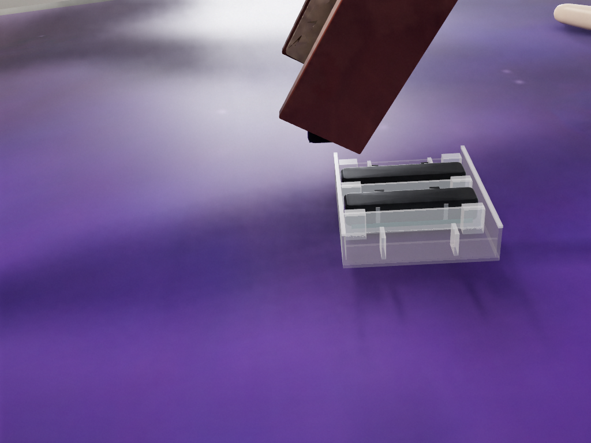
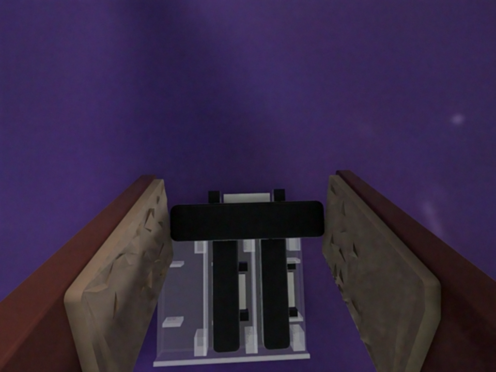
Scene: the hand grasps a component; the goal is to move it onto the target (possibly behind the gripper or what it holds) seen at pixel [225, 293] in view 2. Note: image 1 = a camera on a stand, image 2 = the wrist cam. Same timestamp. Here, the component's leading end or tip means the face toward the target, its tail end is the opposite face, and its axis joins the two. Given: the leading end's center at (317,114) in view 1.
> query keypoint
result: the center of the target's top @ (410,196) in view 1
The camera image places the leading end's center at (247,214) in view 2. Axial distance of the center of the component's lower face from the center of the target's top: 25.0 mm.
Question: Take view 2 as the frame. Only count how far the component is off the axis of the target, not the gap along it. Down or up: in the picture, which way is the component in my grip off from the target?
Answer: up
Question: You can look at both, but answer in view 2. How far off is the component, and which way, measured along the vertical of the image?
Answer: 26.6 mm toward the top
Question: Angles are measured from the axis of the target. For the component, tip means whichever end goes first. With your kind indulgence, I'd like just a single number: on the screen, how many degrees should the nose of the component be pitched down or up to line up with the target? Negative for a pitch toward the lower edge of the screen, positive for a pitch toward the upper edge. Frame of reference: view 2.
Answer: -2°
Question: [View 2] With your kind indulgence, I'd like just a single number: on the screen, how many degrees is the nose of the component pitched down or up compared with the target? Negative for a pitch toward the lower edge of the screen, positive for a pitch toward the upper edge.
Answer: +2°
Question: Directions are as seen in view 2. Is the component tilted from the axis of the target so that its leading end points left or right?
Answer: Right
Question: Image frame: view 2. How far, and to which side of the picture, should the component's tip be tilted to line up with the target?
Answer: 3° to the left
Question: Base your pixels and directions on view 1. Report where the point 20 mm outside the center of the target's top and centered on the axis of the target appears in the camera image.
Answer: (411,134)
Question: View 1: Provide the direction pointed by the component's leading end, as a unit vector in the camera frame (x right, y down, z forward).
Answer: [0.04, 0.84, 0.55]
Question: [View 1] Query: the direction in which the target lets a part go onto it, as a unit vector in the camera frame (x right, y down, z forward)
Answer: [0.06, 0.86, 0.50]
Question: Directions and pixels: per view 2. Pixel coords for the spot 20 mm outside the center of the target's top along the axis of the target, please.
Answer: (224,310)
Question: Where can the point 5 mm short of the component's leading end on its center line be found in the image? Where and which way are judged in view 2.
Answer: (247,214)
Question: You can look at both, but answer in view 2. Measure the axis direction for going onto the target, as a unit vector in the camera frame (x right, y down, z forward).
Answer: [-0.06, 0.14, 0.99]
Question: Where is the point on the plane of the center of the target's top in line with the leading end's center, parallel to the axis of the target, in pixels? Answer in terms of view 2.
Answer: (243,217)
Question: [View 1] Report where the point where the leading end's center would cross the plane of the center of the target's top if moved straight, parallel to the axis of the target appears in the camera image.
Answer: (321,190)
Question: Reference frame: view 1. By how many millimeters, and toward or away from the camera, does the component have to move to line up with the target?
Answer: 4.7 mm toward the camera.
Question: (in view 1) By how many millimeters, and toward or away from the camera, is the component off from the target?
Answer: 4.7 mm away from the camera.
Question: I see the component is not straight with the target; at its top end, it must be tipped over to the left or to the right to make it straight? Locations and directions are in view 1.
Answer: It must be tipped to the left.
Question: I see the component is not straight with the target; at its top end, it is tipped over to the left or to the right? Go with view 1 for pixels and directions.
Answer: It is tipped to the right.
